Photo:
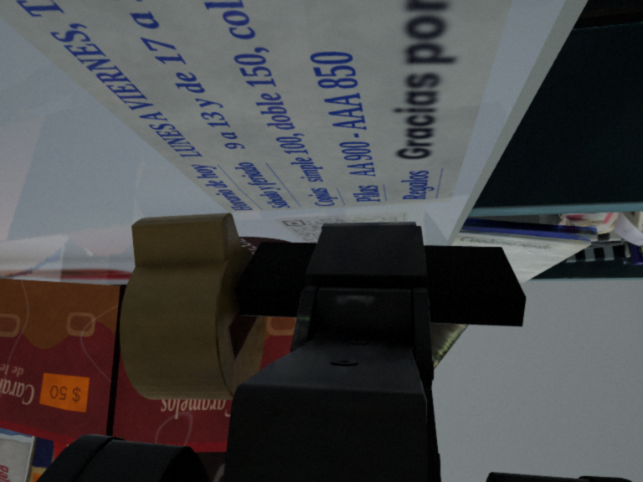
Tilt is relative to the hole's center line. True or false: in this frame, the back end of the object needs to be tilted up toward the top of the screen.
True
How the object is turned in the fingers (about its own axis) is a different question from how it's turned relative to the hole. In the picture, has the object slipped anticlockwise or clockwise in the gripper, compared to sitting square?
anticlockwise
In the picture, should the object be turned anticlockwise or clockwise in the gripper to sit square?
clockwise
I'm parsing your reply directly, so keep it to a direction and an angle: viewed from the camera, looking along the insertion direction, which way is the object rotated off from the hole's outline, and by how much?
counterclockwise 11°
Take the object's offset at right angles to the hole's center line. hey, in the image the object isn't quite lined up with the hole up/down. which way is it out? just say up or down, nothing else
up
